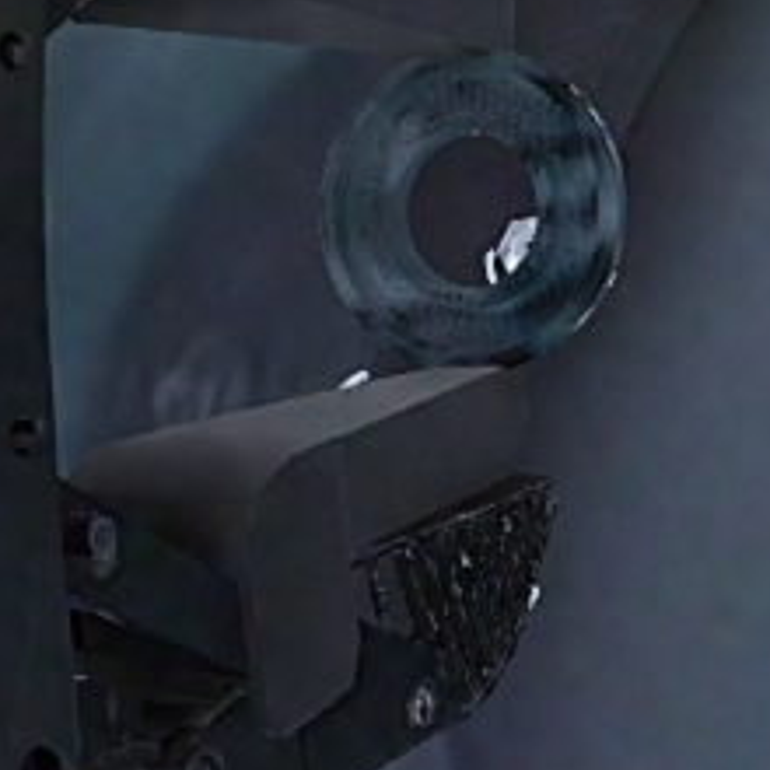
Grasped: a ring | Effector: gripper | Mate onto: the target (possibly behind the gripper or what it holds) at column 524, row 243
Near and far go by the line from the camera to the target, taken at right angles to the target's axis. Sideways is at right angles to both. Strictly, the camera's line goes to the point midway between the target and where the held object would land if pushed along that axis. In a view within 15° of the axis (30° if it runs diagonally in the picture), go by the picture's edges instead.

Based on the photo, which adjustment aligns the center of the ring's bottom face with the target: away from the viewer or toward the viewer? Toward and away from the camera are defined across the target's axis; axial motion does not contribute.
toward
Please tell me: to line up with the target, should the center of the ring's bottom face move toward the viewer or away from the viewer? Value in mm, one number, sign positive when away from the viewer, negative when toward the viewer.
-3
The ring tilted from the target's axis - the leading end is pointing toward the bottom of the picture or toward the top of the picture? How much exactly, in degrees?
up, 12 degrees
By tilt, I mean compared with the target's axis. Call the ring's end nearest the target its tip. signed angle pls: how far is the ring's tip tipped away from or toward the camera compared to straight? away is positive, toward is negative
+19°
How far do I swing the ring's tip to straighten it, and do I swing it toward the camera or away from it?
19°, toward the camera
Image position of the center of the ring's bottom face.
[476, 210]
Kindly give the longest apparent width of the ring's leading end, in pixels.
315 px
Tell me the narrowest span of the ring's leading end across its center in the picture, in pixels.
287 px
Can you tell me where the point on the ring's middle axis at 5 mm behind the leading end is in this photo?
[464, 210]
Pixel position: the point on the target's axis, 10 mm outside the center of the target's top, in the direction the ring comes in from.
[495, 221]
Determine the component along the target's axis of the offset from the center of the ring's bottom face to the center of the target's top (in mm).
11 mm
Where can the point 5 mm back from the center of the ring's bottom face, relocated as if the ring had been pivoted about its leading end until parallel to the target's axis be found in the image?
[460, 198]
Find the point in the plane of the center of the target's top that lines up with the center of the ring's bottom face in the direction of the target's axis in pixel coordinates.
[508, 235]
